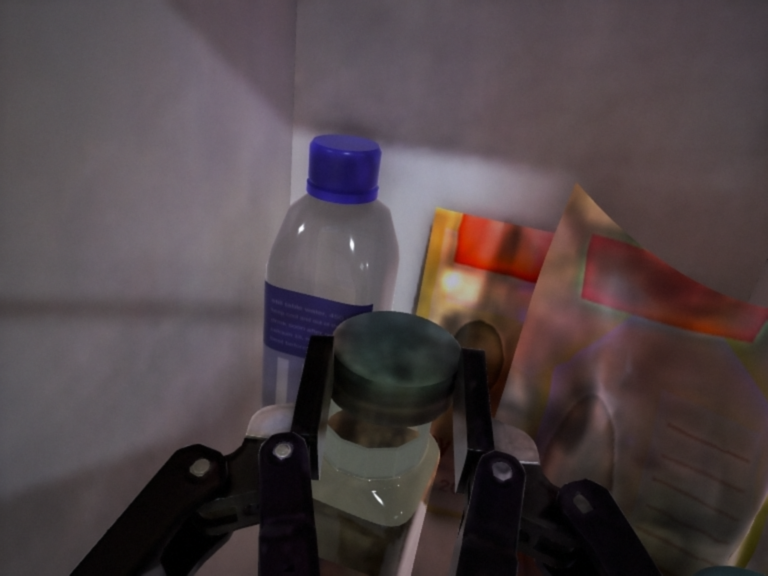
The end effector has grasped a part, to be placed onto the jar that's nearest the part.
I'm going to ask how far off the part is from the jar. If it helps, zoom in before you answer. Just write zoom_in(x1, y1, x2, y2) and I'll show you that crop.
zoom_in(300, 280, 540, 520)
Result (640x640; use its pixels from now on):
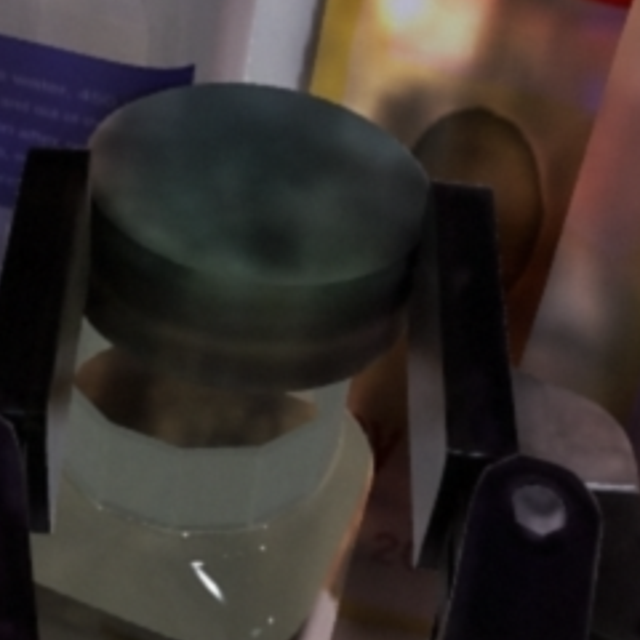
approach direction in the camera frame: [-0.11, 0.88, 0.46]
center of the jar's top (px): (200, 348)
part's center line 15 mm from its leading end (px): (257, 175)
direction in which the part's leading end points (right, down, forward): [-0.13, 0.88, 0.45]
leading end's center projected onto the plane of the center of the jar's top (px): (231, 336)

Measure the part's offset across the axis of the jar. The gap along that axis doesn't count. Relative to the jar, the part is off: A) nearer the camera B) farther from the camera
B

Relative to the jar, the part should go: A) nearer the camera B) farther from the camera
A
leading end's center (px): (240, 273)

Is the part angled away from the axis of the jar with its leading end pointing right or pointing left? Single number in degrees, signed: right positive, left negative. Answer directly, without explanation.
-1
